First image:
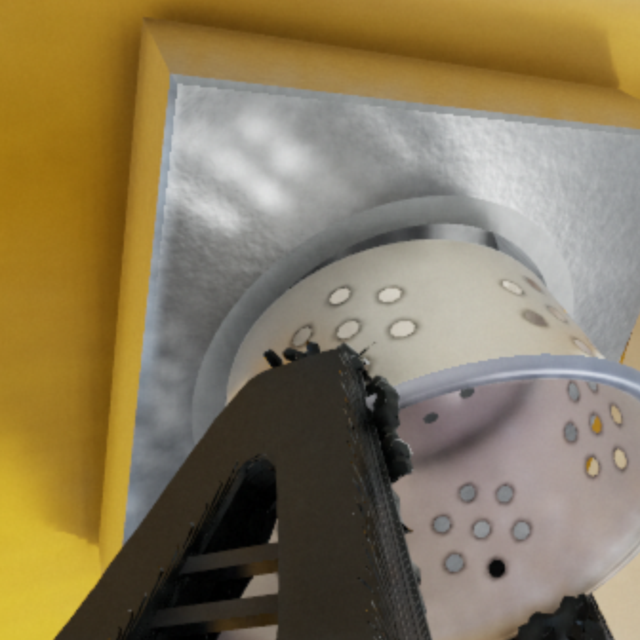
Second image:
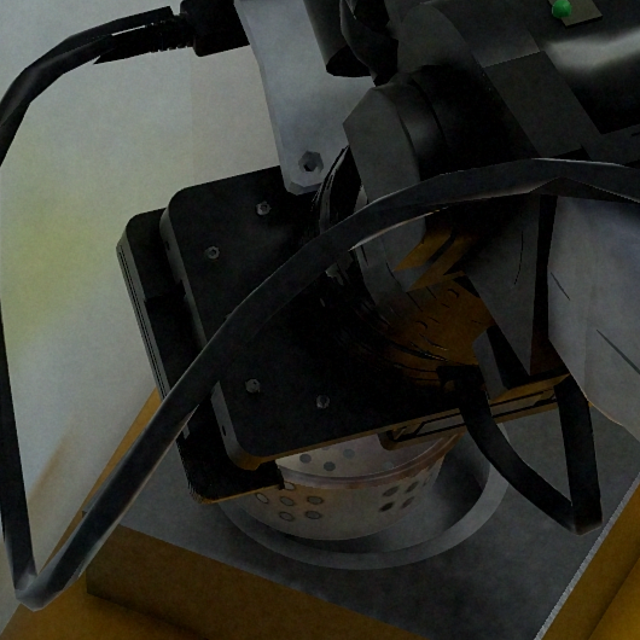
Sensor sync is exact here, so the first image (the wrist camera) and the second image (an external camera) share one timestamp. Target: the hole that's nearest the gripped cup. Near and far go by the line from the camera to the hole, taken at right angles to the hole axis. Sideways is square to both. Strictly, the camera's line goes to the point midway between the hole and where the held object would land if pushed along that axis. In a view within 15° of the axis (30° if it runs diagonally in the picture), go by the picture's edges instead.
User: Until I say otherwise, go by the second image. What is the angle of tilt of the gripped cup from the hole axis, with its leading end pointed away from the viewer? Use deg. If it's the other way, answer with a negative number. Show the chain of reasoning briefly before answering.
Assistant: If it were straight, the gripped cup would be seen about 45° from end-on
It's seen about 35° from end-on
Its rear end leans 45 - 35 = 10° toward the viewer, so its leading end points away from the viewer
So: 10

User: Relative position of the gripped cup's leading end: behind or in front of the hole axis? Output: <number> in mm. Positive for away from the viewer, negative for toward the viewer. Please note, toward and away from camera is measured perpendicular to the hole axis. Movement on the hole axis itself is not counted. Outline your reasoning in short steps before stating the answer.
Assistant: The second image: leading end at (324, 446), hole at (358, 457)
The first image: leading end at (399, 366), hole at (403, 378)
Let g be the gap along the axis, d the offset away from the second image's camera, and s the offset to the right in the second image
s ≈ -8.6 mm
In the second image it looks 2.7 mm out along the axis: 0.7 g + 0.71 d = 2.7
In the first image it looks 0.4 mm across the axis (right is positive): 0.98 d - 0.19 s = 0.4
Solving: g = 5.1 mm, d = -1.3 mm
So: -1.3

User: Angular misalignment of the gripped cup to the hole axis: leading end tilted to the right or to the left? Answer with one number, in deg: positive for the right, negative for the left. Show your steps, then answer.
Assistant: Leading end at (324, 446)
10 mm back along its center line: (327, 423)
If it were straight, that would be at (324, 418)
The difference has a component of 2.8 px to the right
At about 3.96 px/mm, that's 2.8 / 3.96 = 0.7 mm
Its rear end leans asin(0.7 / 10) = 4° that way, so its leading end points to the left
So: -4

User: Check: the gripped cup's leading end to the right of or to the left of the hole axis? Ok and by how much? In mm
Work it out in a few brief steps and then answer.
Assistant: Leading end at (324, 446), hole at (358, 457)
Gap along the axis ≈ 5.2 mm
Pushed straight in, it lands at (324, 461)
Its miss has a component of 33.8 px to the left
Scale that way ≈ 3.92 px/mm
Offset = 33.8 / 3.92 = 8.6 mm
So: Left, 8.6 mm
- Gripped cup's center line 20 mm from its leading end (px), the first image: (429, 456)
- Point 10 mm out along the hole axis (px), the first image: (425, 412)
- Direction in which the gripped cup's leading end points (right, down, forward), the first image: [-0.30, -0.58, 0.76]
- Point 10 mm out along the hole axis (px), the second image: (358, 429)
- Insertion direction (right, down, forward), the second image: [0.02, 0.73, 0.68]
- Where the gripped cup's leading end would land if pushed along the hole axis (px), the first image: (388, 349)

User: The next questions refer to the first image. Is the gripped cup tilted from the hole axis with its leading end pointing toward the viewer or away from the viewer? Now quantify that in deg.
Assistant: Toward, 2°

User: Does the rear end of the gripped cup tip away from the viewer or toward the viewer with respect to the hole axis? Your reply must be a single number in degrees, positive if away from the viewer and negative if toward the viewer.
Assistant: 2
